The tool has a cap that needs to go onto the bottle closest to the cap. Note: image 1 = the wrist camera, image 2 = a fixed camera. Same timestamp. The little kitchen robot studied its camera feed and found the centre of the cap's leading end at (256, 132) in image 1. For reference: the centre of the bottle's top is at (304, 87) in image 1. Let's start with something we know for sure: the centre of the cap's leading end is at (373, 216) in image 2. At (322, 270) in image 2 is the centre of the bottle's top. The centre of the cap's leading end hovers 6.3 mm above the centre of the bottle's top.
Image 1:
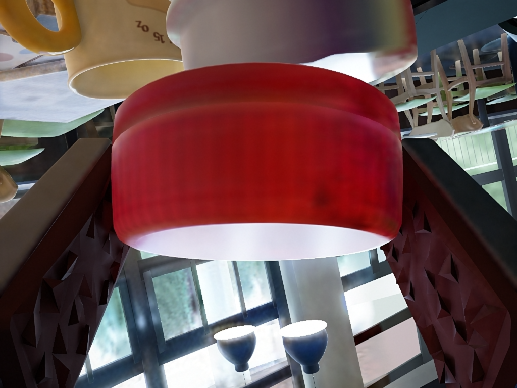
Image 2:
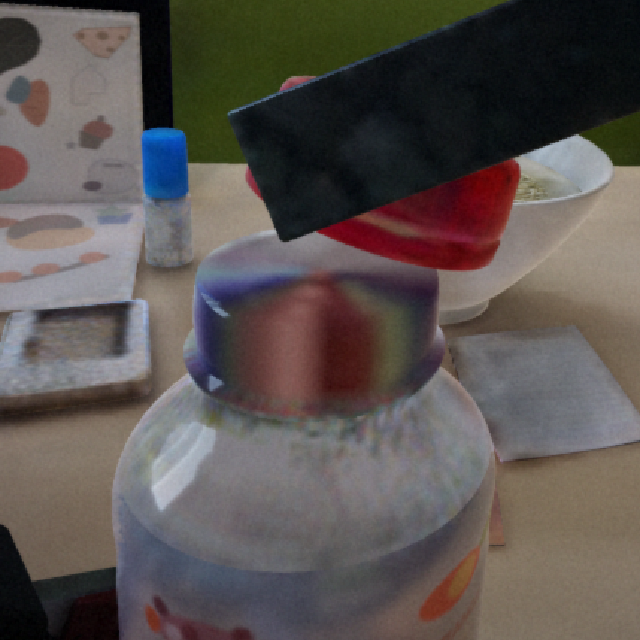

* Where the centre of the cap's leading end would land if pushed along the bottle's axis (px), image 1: (248, 92)
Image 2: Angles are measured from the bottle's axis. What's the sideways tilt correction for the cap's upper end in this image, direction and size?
Left, 17°
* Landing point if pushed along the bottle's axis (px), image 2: (372, 252)
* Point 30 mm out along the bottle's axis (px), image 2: (327, 79)
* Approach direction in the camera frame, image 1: [-0.21, -0.98, 0.01]
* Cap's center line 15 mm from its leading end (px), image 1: (257, 231)
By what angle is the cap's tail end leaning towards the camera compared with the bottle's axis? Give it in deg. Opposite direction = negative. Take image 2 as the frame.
-7
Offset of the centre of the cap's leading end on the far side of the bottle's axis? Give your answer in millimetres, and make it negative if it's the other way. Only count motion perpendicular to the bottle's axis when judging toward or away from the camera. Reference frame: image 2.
7.4
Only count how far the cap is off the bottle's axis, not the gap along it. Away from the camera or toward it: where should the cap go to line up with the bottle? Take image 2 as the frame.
Toward it
